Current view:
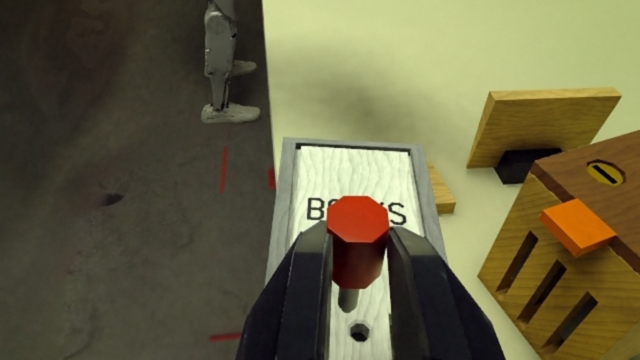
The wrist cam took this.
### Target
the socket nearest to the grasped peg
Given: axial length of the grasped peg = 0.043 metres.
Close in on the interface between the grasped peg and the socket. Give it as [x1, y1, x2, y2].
[250, 190, 420, 360]
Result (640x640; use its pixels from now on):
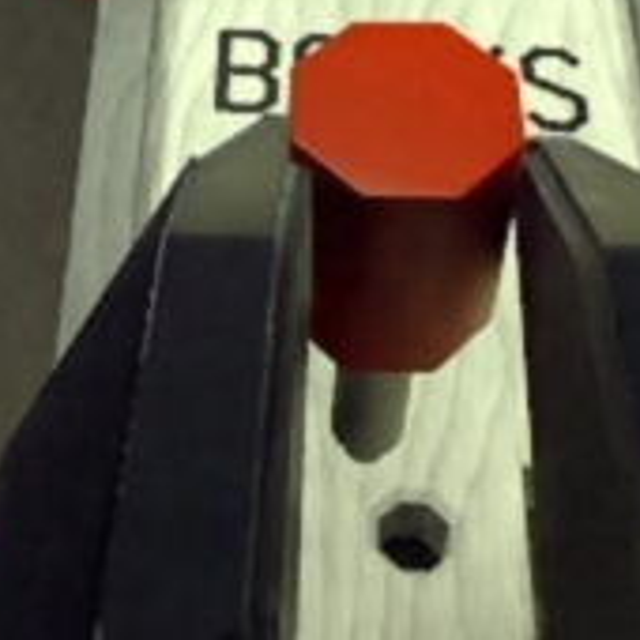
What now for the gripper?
Shift the grasped peg 5.8 mm to the right and 10.4 mm further from the camera. Then slide it straight in.
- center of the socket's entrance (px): (415, 531)
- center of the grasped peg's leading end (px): (364, 448)
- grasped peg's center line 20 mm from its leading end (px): (381, 308)
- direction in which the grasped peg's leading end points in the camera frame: [-0.02, 0.71, 0.70]
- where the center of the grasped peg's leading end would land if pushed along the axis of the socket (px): (335, 616)
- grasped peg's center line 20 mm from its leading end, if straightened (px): (389, 306)
